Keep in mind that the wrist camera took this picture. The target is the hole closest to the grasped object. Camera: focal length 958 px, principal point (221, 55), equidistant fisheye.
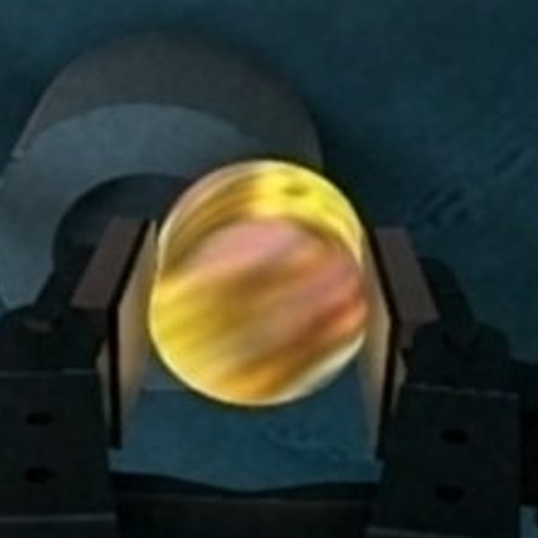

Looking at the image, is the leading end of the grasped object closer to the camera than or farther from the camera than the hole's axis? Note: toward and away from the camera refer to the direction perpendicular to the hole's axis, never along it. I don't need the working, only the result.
Closer
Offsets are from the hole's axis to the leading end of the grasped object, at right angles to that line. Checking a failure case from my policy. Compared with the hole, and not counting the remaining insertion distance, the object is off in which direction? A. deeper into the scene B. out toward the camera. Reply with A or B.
B
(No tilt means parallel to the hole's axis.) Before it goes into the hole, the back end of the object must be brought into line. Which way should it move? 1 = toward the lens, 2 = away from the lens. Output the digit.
2
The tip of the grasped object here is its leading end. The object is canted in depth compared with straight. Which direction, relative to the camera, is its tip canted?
Away from the camera
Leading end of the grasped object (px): (260, 252)
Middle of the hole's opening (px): (152, 262)
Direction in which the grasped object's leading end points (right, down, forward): [0.07, -0.29, 0.96]
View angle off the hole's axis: 35.2°
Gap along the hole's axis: 13.1 mm
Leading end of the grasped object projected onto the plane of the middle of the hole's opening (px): (261, 212)
